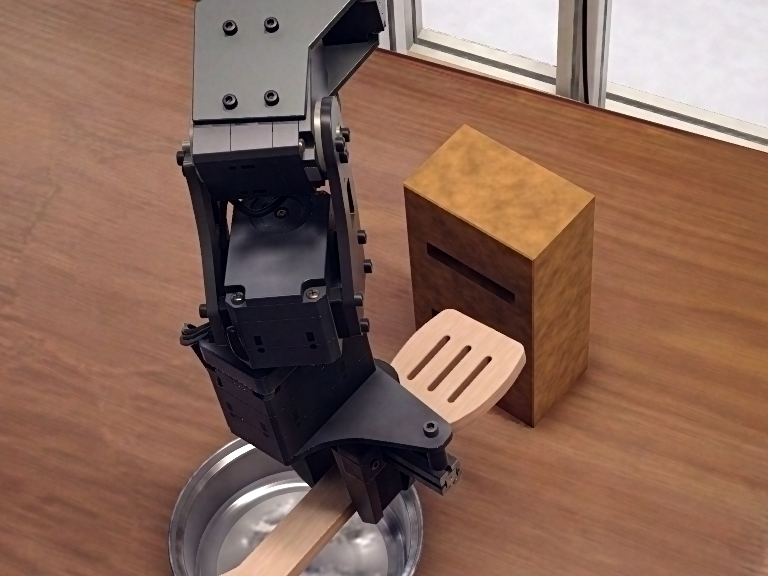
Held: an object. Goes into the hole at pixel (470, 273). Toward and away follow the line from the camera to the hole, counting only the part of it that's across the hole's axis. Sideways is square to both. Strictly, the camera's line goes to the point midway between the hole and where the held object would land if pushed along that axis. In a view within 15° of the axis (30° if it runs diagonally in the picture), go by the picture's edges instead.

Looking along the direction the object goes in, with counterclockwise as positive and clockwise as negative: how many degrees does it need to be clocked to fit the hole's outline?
-7°
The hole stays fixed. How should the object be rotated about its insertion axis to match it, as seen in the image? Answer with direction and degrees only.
clockwise 7 degrees
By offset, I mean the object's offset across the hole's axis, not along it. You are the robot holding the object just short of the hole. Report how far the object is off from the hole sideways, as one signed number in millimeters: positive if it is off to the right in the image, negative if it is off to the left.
+20.4 mm
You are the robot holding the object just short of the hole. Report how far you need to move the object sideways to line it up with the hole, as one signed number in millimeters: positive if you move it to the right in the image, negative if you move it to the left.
-20.4 mm
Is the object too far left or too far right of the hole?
right
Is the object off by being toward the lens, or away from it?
Toward the lens, 22.7 mm.
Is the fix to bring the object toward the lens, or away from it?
Away from the lens, 22.7 mm.
